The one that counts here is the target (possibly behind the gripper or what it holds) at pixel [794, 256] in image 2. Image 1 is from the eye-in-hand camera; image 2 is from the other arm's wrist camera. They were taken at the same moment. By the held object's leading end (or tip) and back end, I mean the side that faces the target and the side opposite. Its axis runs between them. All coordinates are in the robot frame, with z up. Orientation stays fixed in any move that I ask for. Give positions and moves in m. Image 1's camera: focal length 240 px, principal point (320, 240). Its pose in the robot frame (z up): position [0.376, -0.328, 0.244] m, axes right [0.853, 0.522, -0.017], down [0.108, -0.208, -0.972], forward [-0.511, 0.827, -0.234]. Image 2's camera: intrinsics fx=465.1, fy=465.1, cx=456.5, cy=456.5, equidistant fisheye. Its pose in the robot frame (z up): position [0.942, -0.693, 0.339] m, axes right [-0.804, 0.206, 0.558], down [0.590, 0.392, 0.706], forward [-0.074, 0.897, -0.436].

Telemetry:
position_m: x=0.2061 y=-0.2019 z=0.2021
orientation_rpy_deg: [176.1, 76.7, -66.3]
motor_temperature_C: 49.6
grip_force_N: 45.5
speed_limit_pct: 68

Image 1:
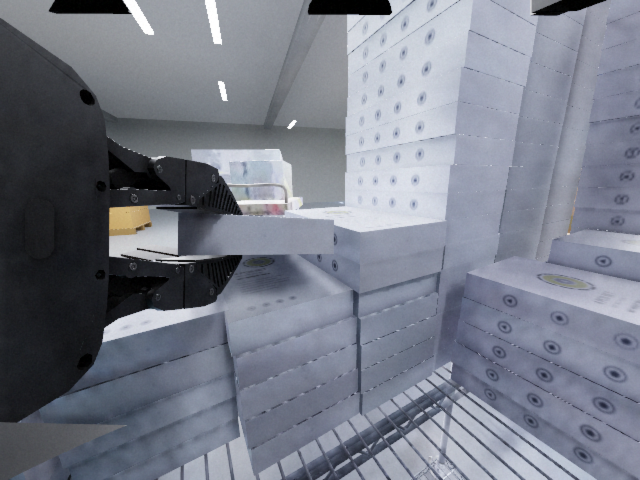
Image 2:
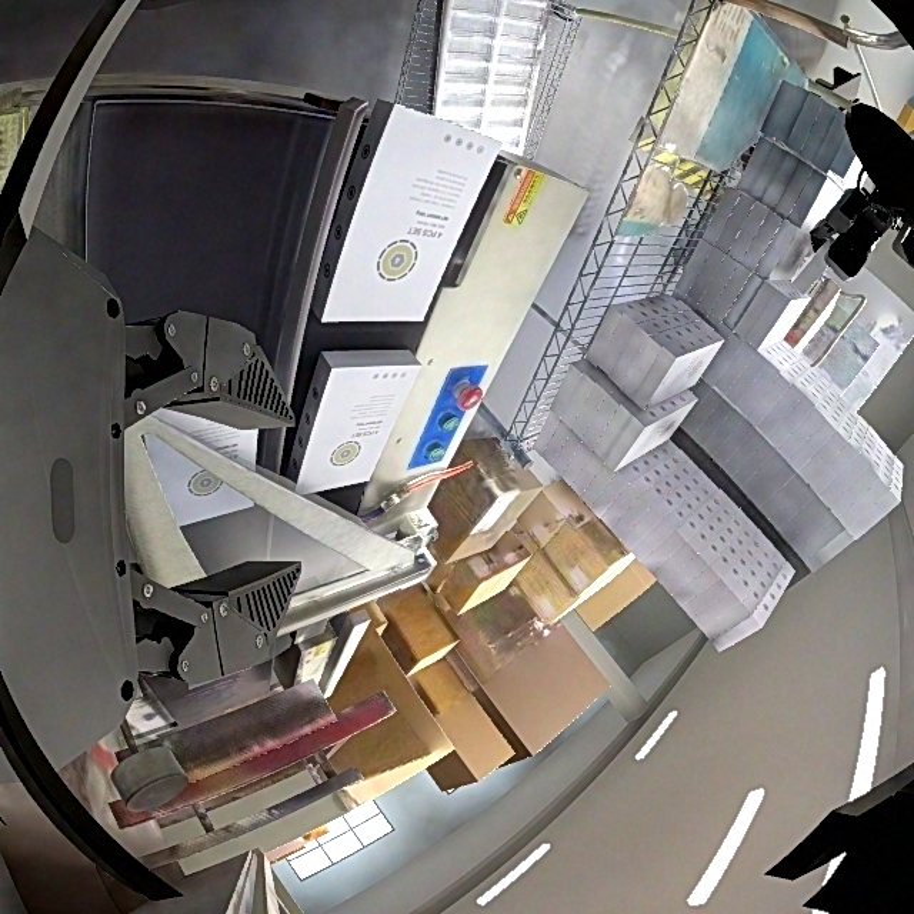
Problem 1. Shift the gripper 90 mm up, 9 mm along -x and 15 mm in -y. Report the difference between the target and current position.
x=-0.0090 y=-0.0150 z=0.0900
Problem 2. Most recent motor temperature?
49.6 C
